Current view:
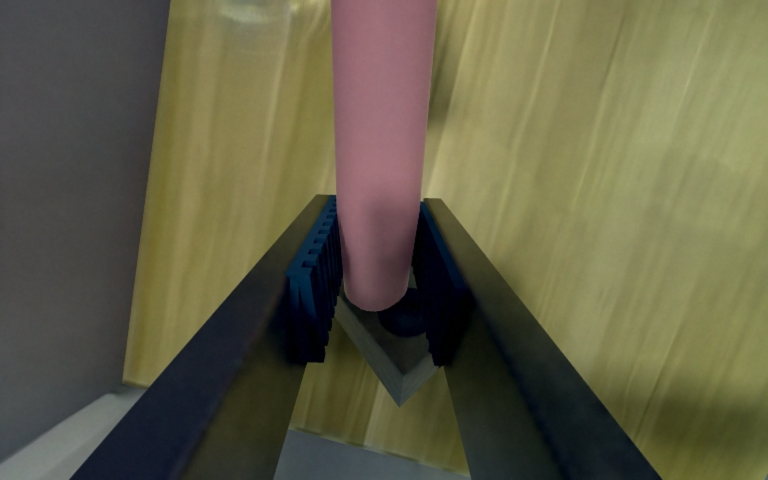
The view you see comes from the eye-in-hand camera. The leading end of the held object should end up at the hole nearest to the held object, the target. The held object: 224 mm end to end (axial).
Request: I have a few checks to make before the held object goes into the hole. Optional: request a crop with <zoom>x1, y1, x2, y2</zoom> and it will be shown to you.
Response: <zoom>200, 20, 560, 380</zoom>
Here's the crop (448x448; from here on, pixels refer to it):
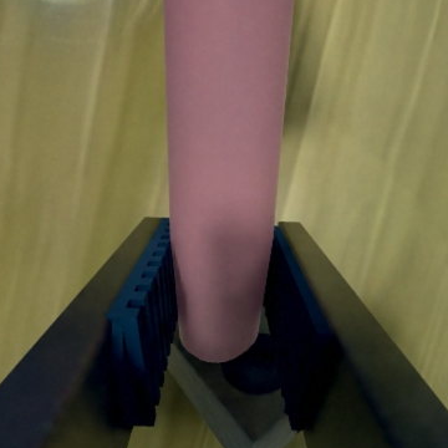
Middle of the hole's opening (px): (258, 360)
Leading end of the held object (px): (219, 337)
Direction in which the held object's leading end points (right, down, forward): [-0.03, 0.81, 0.58]
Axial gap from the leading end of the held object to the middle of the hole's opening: 13 mm
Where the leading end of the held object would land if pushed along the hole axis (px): (219, 363)

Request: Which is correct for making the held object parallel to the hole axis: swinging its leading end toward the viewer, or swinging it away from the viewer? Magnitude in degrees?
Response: Toward, 0.1 degrees

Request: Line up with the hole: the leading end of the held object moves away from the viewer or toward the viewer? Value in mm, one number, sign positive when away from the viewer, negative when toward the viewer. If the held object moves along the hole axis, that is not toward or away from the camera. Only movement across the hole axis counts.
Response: 2
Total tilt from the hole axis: 1.0 degrees
